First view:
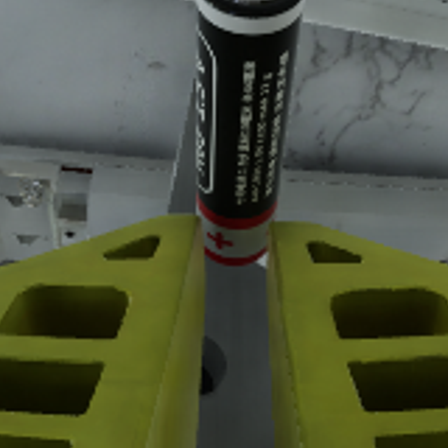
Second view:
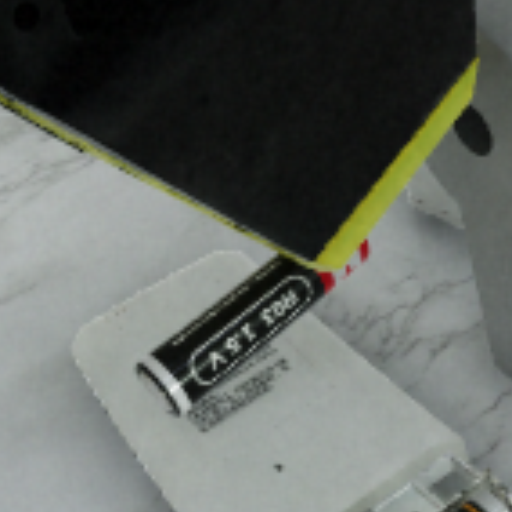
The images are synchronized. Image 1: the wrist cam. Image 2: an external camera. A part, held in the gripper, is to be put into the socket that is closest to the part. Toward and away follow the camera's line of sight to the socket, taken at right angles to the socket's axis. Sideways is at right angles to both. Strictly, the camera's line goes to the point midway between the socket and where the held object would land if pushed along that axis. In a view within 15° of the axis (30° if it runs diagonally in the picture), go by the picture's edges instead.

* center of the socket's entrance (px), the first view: (192, 363)
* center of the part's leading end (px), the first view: (234, 240)
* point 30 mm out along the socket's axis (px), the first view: (232, 272)
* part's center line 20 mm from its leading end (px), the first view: (240, 145)
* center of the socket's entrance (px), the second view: (471, 129)
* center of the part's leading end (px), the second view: (353, 231)
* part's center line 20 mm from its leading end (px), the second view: (270, 300)
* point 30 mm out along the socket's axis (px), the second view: (340, 209)
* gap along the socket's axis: 28 mm
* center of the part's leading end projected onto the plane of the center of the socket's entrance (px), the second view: (474, 155)
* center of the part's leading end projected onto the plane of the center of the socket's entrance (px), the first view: (197, 330)

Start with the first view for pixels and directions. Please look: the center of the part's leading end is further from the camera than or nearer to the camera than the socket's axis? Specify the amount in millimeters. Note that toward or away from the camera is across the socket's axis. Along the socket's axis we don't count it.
6 mm further

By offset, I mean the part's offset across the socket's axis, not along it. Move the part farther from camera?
No

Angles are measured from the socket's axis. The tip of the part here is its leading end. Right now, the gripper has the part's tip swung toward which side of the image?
Right

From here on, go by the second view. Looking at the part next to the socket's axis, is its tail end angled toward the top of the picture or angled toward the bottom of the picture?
down

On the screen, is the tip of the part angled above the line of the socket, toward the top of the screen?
Yes
